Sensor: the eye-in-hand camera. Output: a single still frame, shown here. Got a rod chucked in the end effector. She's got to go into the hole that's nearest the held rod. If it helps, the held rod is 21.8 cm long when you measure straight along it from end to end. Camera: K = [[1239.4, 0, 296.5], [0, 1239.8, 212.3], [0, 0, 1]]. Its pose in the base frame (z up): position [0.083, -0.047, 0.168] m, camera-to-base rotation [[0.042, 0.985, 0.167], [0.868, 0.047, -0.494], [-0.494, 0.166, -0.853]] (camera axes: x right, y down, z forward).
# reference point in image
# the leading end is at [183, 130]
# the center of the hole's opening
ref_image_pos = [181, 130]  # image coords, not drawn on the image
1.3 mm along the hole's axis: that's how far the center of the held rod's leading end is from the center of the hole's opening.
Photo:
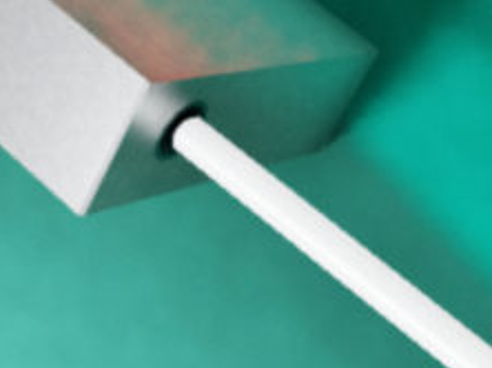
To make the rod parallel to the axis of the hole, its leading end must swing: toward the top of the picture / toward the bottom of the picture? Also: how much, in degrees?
1° up
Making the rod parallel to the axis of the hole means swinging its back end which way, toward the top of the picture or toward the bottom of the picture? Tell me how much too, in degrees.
1° down
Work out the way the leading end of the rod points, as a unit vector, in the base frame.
[-0.57, -0.82, 0.02]
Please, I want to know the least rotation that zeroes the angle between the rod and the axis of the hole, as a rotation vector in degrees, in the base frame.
[1, -1, -1]
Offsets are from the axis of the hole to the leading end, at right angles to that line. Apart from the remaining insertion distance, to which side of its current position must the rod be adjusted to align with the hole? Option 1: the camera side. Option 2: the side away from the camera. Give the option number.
2
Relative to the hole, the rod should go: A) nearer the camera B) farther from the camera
B
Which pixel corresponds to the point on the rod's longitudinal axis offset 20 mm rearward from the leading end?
[309, 230]
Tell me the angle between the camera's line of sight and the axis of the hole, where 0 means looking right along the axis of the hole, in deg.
66
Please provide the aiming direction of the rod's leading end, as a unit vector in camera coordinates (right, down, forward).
[-0.75, -0.59, 0.29]
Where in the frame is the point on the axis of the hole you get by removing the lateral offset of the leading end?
[188, 137]
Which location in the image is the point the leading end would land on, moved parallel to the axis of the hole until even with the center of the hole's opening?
[175, 123]
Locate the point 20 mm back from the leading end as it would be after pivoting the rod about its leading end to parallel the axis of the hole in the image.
[306, 233]
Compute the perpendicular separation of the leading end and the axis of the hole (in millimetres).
2.5
